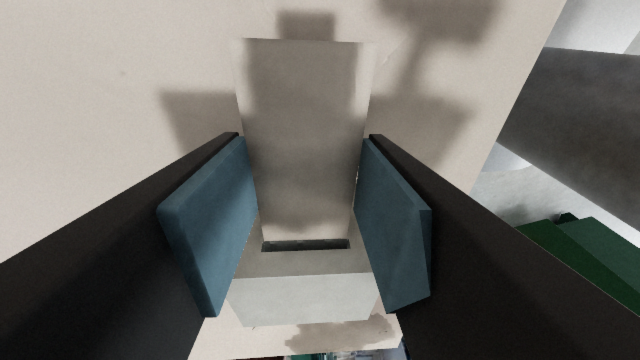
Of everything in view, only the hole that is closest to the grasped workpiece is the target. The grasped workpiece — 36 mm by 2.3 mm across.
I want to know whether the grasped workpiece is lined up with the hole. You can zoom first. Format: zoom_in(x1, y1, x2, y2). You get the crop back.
zoom_in(200, 0, 530, 330)
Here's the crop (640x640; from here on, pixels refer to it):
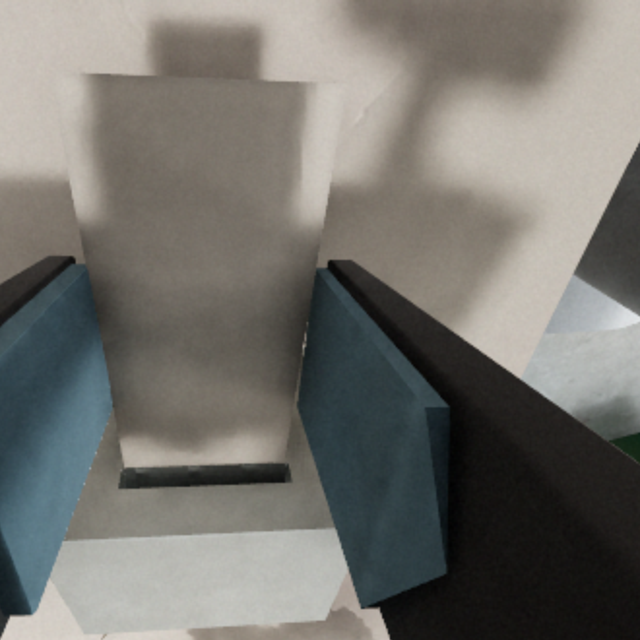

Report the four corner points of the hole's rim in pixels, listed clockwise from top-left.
(121, 468), (288, 462), (292, 482), (118, 489)

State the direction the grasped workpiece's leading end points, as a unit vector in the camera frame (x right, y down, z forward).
[-0.03, 0.82, 0.57]

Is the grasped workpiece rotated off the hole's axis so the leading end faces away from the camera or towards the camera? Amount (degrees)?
towards, 3°

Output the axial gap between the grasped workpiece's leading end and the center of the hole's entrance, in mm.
3.0 mm

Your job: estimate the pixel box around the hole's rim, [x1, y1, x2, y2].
[118, 462, 292, 489]

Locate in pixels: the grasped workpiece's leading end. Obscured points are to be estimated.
(205, 460)

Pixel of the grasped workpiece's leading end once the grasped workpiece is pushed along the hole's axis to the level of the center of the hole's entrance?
(205, 468)

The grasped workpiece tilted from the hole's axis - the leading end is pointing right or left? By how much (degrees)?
left, 1°

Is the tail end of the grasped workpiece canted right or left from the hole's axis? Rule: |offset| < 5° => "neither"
neither

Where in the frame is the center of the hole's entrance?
(206, 475)

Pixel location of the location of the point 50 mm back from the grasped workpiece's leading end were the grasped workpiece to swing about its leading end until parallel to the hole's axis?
(199, 255)

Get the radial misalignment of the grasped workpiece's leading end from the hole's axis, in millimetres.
1.9 mm
